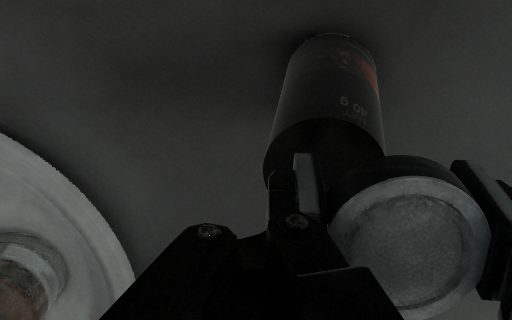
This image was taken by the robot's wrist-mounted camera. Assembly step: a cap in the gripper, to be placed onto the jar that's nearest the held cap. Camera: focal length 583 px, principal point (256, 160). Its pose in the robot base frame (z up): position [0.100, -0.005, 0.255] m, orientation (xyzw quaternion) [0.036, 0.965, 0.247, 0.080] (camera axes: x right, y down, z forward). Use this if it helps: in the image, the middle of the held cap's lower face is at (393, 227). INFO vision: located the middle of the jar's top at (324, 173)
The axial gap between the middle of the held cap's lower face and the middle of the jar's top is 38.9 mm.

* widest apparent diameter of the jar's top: 125 px
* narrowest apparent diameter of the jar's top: 106 px
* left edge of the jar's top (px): (262, 174)
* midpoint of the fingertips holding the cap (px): (378, 184)
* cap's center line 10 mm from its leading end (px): (402, 248)
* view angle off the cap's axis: 33°
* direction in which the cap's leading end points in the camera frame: [-0.01, -0.41, 0.91]
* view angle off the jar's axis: 30°
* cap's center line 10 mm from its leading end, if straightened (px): (396, 251)
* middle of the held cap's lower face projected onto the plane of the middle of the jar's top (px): (385, 154)
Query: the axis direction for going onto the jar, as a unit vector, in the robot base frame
[0.00, 0.00, -1.00]
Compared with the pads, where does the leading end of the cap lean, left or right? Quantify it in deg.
1° left
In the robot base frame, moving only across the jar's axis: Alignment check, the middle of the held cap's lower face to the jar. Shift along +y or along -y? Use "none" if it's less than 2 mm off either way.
+y
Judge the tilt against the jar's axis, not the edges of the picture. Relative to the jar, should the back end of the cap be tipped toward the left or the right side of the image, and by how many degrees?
Toward the left side, 9 degrees
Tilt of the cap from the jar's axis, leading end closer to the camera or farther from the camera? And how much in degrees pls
4° farther
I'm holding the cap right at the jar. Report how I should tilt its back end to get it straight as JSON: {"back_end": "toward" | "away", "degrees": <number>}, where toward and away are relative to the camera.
{"back_end": "away", "degrees": 4}
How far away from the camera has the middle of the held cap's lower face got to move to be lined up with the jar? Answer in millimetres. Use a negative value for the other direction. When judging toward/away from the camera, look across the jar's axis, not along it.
6.5
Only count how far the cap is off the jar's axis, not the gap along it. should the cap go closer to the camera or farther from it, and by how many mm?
farther from the camera, 6.5 mm
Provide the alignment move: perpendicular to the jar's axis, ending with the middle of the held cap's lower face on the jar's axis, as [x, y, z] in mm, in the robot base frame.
[19.3, 6.2, 0.0]
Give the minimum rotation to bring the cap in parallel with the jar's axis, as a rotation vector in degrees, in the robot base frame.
[-4, 9, 0]
